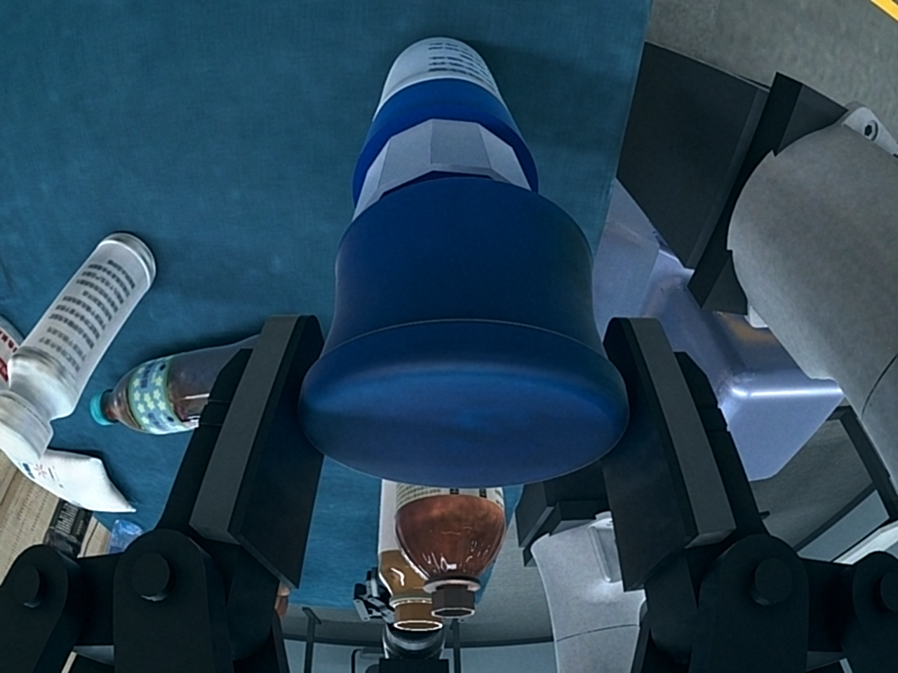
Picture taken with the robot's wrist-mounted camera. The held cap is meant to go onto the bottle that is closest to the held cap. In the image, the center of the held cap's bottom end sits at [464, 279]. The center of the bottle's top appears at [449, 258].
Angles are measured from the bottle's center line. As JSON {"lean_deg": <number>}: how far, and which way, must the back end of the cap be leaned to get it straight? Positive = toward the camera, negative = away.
{"lean_deg": 13}

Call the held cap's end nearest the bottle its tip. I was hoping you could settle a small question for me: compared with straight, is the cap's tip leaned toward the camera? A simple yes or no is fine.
Yes

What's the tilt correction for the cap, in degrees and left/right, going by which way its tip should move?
4° left

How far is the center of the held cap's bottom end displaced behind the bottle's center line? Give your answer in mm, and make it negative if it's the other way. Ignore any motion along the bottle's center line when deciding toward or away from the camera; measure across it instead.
0

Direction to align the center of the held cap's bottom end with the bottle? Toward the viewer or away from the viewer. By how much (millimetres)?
0 mm
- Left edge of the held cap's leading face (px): [339, 283]
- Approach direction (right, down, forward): [-0.03, -0.68, 0.73]
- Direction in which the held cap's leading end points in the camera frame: [0.02, -0.83, 0.56]
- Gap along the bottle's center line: 7 mm
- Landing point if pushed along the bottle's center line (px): [462, 259]
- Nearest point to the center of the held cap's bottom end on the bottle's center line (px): [450, 278]
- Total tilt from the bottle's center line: 14 degrees
